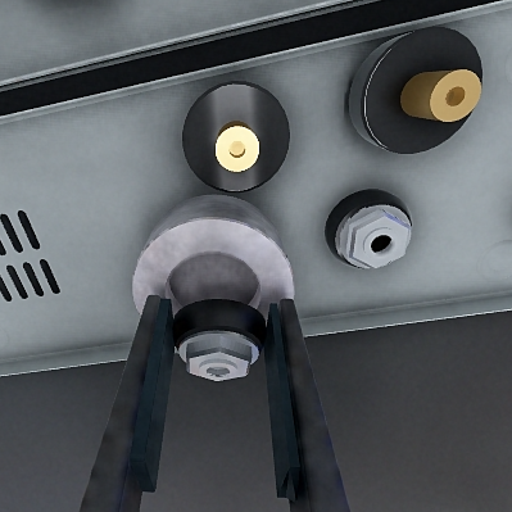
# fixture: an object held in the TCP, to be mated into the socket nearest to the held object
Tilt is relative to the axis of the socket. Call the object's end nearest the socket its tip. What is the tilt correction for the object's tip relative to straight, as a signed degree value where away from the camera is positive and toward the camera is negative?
+21.3°
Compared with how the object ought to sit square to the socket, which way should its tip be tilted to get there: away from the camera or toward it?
Away from the camera
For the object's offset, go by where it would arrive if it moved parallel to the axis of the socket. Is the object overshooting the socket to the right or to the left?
right
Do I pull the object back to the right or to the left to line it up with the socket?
left
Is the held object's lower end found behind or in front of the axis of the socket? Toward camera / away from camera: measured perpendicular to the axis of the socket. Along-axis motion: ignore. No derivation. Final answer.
Behind
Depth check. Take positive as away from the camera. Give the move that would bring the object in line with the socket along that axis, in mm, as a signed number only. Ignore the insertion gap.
-6.1
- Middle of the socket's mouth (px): [212, 294]
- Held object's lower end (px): [219, 326]
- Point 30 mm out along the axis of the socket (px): [208, 357]
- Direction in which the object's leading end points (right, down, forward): [0.04, -0.73, 0.68]
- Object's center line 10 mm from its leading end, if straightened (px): [218, 347]
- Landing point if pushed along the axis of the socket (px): [219, 310]
